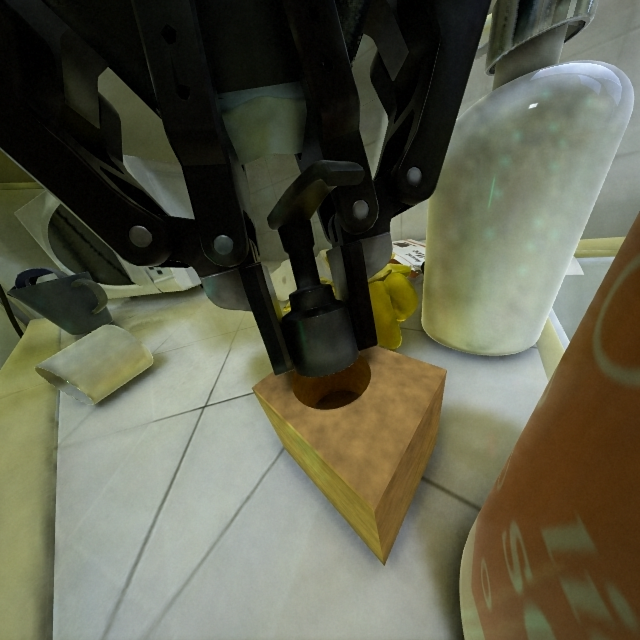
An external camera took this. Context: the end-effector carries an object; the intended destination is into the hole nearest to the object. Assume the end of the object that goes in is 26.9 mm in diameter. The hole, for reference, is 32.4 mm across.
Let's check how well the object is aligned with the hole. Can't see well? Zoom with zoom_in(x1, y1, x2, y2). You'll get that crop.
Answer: zoom_in(160, 100, 520, 460)
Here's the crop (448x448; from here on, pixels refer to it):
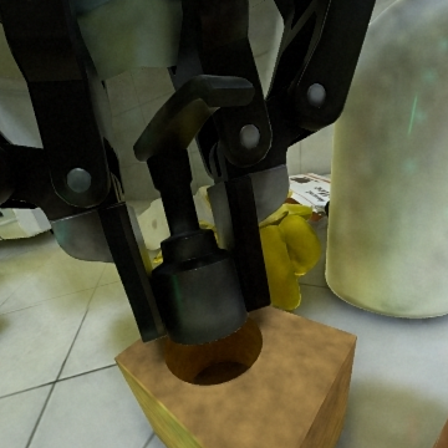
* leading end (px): [207, 322]
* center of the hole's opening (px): [211, 340]
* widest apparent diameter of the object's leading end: 84 px
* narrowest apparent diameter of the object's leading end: 35 px
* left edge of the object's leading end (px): [167, 333]
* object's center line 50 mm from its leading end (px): [163, 161]
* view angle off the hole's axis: 46°
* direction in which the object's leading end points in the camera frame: [0.25, 0.94, 0.21]
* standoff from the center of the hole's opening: 6 mm
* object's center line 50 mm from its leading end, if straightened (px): [165, 153]
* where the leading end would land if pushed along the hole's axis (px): [211, 336]
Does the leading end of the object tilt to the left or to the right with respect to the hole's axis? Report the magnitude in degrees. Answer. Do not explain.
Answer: right, 1°
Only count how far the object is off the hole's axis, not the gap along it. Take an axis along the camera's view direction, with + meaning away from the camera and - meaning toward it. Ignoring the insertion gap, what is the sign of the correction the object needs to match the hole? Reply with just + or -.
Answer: -
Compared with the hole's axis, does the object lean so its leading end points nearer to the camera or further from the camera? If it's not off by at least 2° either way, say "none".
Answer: nearer
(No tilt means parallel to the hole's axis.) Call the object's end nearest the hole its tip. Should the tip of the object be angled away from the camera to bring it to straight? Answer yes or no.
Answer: yes
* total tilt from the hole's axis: 16°
